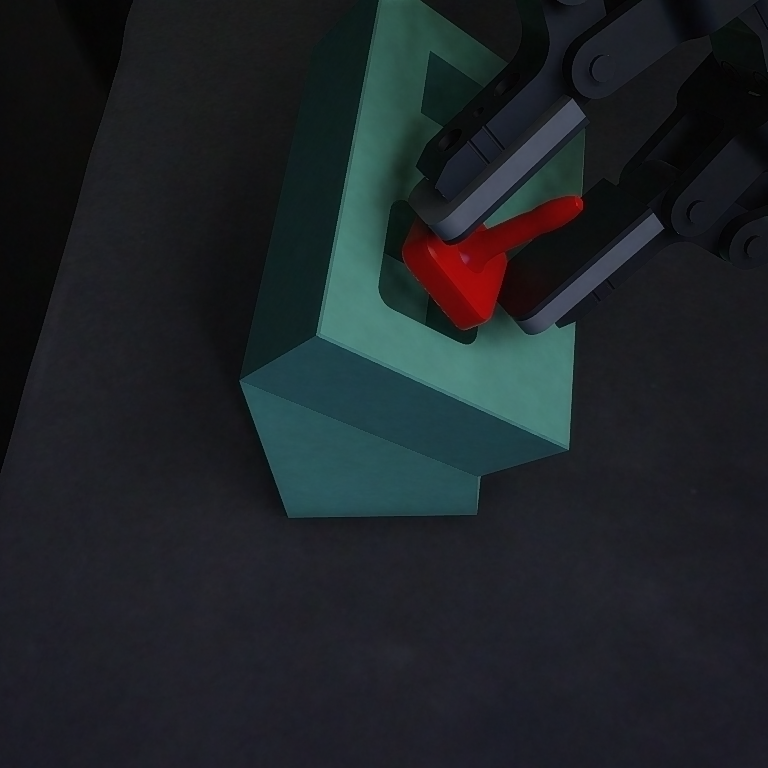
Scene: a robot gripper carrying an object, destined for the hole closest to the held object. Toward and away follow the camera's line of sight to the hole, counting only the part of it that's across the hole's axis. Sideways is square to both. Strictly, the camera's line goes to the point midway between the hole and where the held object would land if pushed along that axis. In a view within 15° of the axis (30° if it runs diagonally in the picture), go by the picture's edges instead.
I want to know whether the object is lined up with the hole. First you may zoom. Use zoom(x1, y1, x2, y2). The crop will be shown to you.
zoom(280, 80, 600, 400)
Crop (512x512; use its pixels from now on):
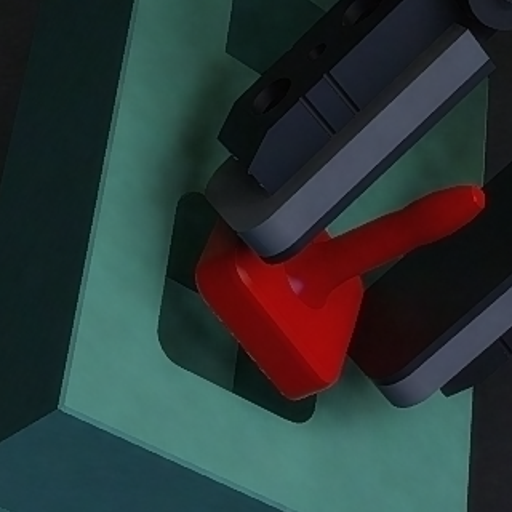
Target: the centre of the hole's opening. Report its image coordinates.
(247, 307)
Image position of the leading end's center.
(262, 294)
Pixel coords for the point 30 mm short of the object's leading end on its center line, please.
(438, 214)
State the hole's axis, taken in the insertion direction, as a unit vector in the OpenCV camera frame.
[-0.59, 0.27, 0.76]
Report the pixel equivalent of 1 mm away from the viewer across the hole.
4.7
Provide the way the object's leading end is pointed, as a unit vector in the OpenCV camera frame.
[-0.74, 0.27, 0.61]
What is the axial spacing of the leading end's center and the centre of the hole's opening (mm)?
4.4 mm
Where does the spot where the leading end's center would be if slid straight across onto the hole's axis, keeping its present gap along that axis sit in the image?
(266, 296)
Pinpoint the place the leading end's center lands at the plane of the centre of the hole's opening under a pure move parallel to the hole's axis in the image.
(242, 305)
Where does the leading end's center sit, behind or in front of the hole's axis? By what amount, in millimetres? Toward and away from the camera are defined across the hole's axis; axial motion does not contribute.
in front, 0.5 mm
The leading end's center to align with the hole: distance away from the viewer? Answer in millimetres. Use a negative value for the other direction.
0.5
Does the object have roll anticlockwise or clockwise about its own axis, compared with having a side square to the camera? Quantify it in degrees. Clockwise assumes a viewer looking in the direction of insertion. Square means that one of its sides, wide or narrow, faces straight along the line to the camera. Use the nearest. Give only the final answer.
anticlockwise, 27°
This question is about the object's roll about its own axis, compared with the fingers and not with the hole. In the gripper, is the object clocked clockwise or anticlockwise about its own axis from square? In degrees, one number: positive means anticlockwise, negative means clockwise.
-7
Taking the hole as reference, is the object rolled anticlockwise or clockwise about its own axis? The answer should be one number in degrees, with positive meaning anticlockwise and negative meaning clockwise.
-19
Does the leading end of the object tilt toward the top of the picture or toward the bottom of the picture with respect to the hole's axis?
up
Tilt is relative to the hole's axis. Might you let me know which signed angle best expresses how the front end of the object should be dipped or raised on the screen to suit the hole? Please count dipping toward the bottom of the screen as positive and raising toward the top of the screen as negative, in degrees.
+5°
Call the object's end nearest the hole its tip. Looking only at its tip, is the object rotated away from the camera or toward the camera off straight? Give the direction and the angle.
Toward the camera, 11°
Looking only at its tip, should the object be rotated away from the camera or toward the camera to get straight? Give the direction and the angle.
Away from the camera, 11°
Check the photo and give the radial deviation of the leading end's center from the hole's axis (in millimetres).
0.8 mm
